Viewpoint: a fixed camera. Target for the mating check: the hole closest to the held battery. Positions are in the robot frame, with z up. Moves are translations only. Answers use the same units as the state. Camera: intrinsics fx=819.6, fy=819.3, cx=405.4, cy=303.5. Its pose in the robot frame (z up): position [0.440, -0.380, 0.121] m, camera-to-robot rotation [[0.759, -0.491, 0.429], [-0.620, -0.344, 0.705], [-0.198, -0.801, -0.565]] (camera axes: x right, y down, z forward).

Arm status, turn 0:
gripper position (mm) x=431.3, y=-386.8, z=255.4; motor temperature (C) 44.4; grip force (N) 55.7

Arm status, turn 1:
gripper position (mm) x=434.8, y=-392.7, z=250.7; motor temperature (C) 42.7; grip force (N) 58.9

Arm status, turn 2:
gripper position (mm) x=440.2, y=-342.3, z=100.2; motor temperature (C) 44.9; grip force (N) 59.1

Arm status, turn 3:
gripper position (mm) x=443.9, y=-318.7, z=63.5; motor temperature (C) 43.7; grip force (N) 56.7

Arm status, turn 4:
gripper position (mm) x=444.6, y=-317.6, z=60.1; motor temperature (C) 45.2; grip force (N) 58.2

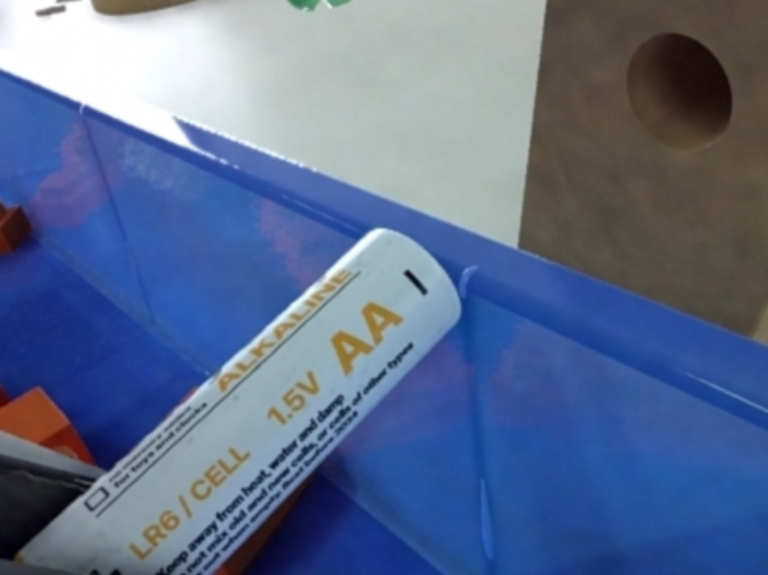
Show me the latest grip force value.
58.2 N

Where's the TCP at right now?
x=444.6, y=-317.6, z=60.1

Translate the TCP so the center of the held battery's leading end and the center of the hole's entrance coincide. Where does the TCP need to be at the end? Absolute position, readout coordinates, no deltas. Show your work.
Now at x=444.6, y=-317.6, z=60.1
Move by x=48.5, y=0.4, z=2.1
x: 444.6 + 48.5 = 493.1
y: -317.6 + 0.4 = -317.2
z: 60.1 + 2.1 = 62.2
Answer: x=493.1, y=-317.2, z=62.2

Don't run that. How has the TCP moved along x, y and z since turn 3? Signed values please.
x=0.7, y=1.1, z=-3.4
